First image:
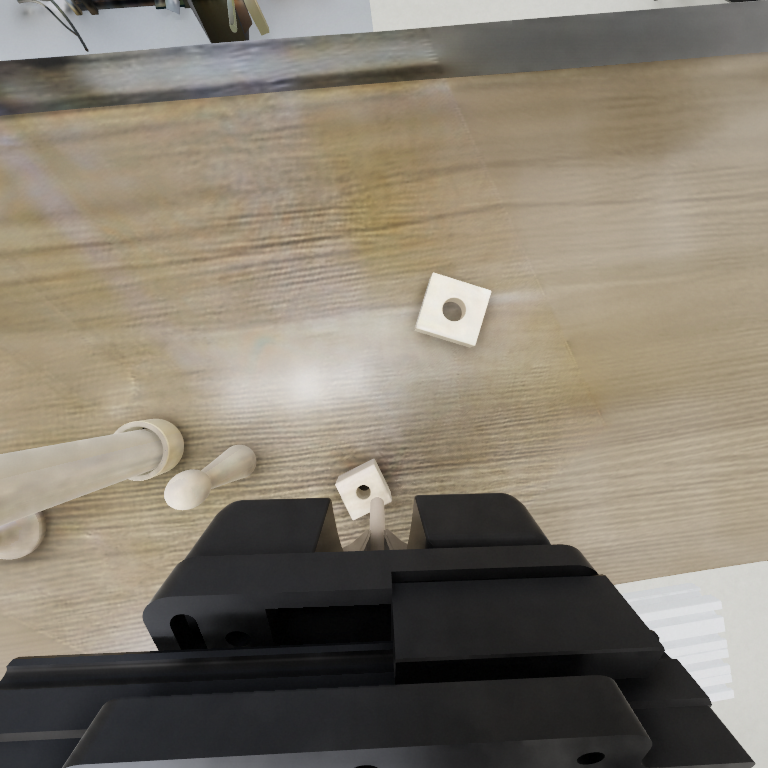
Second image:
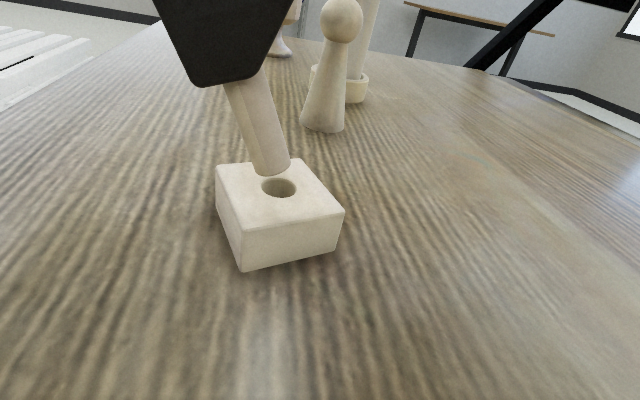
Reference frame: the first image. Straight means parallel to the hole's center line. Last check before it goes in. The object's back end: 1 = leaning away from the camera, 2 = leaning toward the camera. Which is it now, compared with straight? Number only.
1
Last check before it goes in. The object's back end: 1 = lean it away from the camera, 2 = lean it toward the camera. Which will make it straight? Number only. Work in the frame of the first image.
2
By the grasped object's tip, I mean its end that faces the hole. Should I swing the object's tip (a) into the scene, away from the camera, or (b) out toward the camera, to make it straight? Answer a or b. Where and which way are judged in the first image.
a
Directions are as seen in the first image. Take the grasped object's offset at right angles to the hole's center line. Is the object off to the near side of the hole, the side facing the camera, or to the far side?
far
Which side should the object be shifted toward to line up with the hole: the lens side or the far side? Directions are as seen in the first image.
the lens side
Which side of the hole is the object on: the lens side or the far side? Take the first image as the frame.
the far side
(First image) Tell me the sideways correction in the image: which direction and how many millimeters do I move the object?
Left, 9 mm
